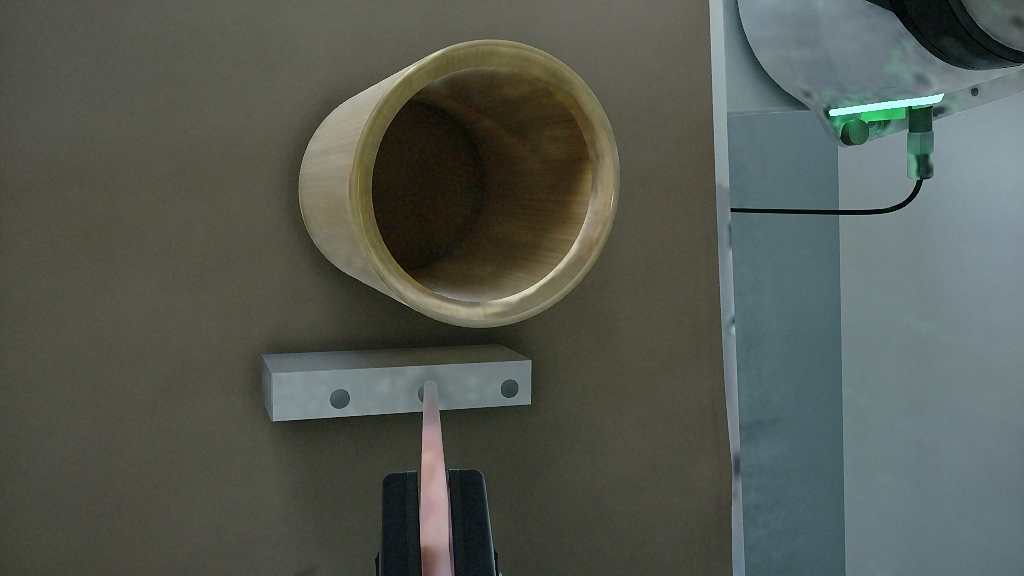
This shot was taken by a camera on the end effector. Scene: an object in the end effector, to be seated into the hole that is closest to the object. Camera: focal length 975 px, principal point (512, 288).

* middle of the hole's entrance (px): (427, 393)
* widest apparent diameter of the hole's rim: 20 px
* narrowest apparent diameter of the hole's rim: 19 px
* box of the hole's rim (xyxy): [417, 383, 436, 403]
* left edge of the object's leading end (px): (424, 385)
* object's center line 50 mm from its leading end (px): (431, 413)
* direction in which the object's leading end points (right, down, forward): [-0.09, -0.08, 0.99]
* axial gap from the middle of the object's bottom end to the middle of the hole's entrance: 3 mm
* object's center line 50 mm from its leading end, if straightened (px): (467, 414)
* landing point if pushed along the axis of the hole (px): (428, 384)
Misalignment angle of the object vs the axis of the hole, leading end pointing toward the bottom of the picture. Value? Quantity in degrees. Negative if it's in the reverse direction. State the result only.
1.2
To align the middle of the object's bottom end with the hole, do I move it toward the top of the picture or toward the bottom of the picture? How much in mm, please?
down, 4 mm
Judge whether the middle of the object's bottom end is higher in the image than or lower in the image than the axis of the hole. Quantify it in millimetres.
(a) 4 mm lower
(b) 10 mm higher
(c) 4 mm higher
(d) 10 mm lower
c
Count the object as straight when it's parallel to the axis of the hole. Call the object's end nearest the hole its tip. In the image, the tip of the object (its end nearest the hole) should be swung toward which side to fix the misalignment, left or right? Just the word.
left
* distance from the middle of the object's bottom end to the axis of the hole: 4 mm
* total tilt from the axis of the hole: 14.0°
